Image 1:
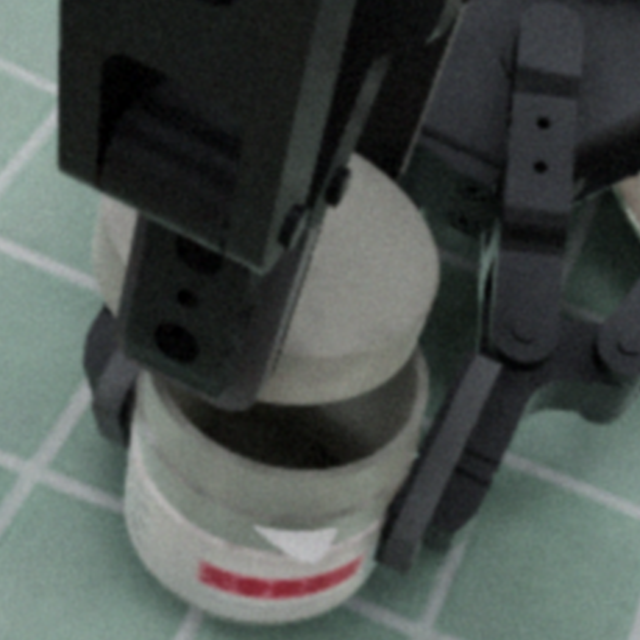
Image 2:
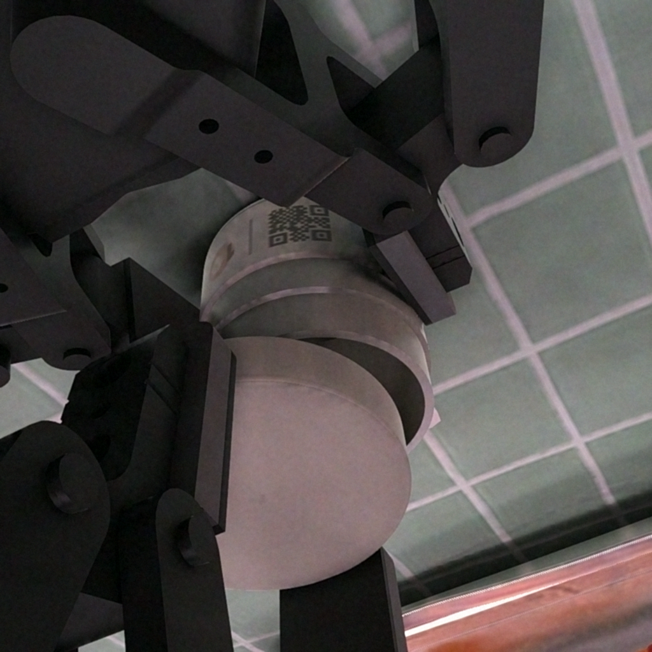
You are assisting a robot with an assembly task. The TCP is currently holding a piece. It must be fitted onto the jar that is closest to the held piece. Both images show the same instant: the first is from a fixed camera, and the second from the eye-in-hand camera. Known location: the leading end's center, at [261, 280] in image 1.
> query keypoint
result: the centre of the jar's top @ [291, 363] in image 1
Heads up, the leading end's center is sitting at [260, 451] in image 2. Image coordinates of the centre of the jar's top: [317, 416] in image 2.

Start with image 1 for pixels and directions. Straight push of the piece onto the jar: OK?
No. Swing the piece's tail end 4° to the left and 5° nearer to the camera, pivoting on its leading end. Shift the piece 7.5 mm to the right and 8.0 mm nearer to the camera. Then push it straight on.
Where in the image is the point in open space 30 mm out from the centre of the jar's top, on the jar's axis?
[323, 230]
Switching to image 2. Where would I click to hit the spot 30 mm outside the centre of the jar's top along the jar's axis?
[327, 554]
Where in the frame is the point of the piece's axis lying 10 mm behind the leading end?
[259, 492]
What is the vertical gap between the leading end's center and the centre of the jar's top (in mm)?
8.5 mm
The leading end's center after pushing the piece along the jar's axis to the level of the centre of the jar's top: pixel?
[260, 416]
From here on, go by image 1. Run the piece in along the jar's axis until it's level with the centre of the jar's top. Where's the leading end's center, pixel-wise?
[254, 316]
